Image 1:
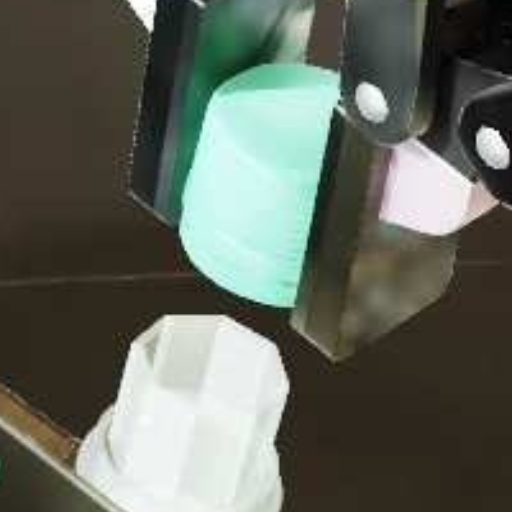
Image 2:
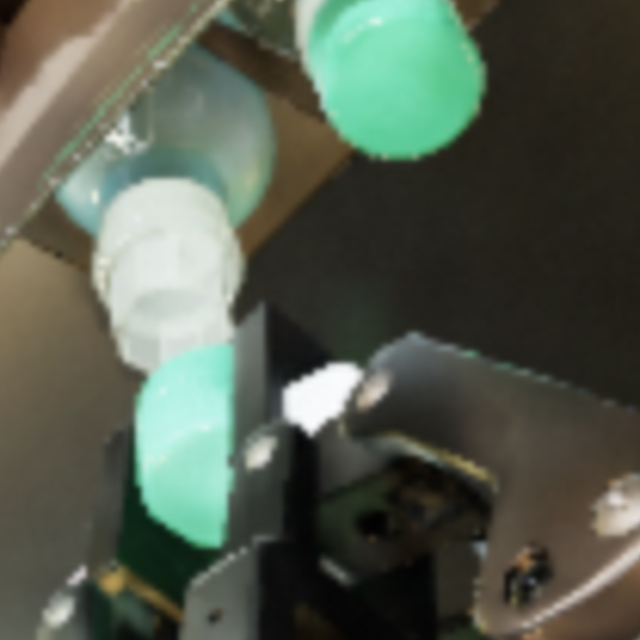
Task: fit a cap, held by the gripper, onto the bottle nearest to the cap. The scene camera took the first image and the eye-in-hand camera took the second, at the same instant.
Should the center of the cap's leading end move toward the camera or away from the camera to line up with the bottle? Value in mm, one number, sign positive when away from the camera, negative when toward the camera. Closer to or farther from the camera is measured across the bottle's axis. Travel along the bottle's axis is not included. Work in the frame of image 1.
-7
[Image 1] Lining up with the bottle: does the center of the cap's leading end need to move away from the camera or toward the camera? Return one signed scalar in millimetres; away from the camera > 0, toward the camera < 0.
-7
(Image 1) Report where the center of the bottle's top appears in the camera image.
(210, 364)
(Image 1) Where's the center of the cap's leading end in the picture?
(276, 245)
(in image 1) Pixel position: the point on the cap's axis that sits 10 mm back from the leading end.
(293, 182)
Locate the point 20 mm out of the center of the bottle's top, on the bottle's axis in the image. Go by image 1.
(243, 242)
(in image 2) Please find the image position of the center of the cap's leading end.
(215, 408)
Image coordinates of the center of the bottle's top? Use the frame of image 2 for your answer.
(171, 329)
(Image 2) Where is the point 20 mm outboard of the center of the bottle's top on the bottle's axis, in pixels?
(176, 401)
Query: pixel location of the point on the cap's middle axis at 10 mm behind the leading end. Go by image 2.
(220, 448)
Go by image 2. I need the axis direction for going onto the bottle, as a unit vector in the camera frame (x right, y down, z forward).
[-0.04, -0.63, 0.78]
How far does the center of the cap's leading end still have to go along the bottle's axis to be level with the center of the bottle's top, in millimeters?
16 mm
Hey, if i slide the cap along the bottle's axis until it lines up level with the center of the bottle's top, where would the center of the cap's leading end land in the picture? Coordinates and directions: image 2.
(209, 353)
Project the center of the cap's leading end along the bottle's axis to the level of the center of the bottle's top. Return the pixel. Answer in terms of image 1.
(251, 339)
